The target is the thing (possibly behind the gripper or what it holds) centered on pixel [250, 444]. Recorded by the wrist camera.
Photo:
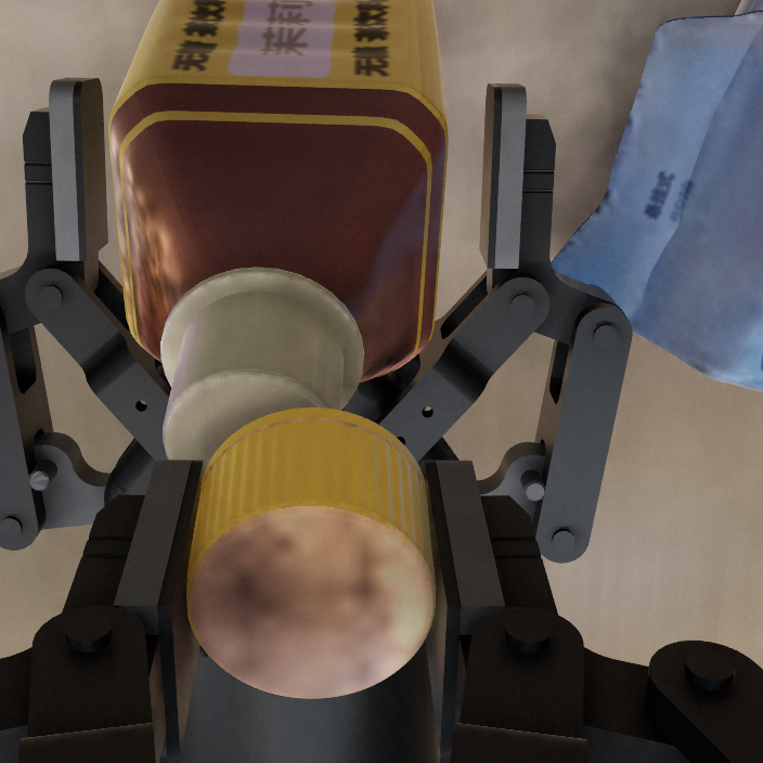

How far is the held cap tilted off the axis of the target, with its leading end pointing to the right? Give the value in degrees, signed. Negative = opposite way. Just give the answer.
-1

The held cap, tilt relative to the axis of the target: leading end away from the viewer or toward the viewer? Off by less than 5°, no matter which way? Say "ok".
away

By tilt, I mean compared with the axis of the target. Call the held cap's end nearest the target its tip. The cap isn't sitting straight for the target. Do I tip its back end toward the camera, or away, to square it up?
Away

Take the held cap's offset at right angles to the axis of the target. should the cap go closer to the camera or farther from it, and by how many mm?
closer to the camera, 3.2 mm

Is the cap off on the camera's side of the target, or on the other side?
the other side
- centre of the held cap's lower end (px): (313, 505)
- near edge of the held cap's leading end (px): (324, 406)
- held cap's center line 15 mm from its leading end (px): (311, 572)
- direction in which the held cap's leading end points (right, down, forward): [0.00, -0.47, 0.88]
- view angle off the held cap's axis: 35°

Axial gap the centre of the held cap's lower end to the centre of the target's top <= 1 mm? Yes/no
no
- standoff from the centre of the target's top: 8.0 mm
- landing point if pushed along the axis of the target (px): (315, 468)
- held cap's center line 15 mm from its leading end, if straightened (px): (307, 583)
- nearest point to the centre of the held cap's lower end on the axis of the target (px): (245, 481)
